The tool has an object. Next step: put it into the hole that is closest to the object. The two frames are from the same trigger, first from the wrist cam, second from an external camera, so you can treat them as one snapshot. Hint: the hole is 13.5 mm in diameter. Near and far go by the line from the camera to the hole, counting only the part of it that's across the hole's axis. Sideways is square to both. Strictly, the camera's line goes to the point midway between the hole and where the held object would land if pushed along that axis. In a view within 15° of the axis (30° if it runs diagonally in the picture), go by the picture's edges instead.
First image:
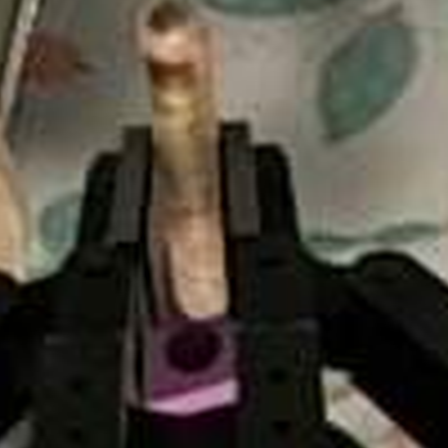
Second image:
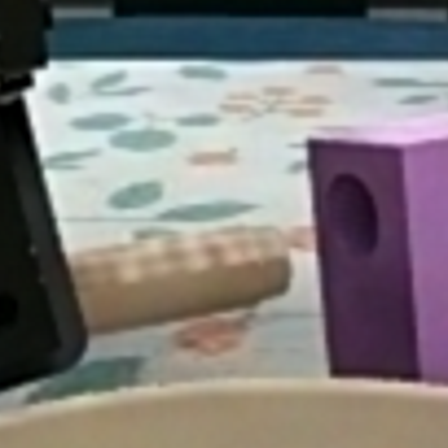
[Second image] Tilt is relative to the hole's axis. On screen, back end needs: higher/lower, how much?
Lower, 2°

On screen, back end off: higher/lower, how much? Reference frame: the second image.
Higher, 2°

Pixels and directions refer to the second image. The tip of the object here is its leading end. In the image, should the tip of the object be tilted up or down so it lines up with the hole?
up

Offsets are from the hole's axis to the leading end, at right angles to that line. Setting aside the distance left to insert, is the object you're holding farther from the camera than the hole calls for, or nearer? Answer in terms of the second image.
Farther

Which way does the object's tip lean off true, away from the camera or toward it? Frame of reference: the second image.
Toward

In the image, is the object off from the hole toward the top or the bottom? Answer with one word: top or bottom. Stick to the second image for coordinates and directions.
bottom
